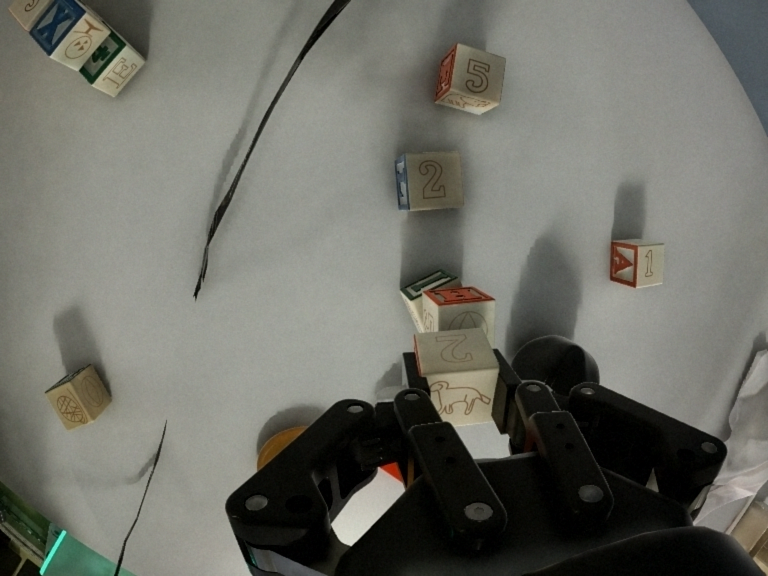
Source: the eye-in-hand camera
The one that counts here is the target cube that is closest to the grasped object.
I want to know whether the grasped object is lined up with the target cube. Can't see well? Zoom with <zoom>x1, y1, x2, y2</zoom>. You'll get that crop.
<zoom>320, 250, 530, 460</zoom>
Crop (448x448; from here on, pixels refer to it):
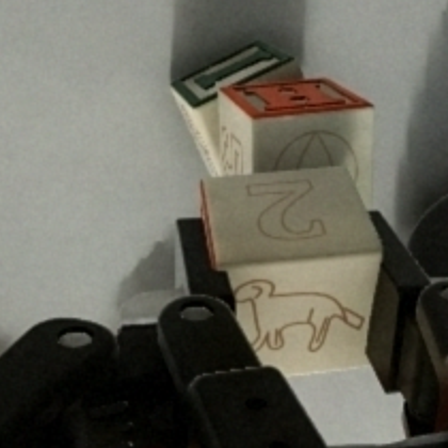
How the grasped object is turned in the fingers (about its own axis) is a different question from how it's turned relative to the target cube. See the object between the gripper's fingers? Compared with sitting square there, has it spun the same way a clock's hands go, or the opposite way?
It has spun the opposite way to a clock's hands, by 2.9°.
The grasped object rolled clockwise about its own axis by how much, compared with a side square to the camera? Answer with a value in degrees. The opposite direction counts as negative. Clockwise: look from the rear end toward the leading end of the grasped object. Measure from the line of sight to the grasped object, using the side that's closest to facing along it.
+14.0
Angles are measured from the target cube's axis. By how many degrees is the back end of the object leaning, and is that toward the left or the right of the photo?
7.6°, toward the left.
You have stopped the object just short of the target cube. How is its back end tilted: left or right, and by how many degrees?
Left, 7.6°
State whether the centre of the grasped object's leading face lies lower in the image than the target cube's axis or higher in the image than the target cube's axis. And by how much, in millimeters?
lower, 8.0 mm
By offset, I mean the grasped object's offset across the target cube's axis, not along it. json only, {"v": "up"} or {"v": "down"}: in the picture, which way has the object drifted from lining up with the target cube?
{"v": "down"}
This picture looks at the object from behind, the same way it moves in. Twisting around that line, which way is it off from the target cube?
Counterclockwise.
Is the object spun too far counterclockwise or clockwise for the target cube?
Counterclockwise
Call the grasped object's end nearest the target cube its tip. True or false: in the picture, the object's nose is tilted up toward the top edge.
True
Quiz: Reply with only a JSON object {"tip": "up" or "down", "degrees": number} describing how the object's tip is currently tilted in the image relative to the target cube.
{"tip": "up", "degrees": 11.8}
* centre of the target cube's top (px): (315, 176)
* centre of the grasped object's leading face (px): (273, 229)
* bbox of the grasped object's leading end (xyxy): [198, 162, 347, 290]
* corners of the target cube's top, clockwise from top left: (251, 116), (377, 103), (373, 231), (253, 248)
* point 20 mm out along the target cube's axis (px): (350, 207)
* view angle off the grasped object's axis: 35.4°
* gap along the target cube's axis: 8.9 mm
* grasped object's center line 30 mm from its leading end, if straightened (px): (323, 289)
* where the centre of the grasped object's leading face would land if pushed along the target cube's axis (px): (260, 214)
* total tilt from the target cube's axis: 14.1°
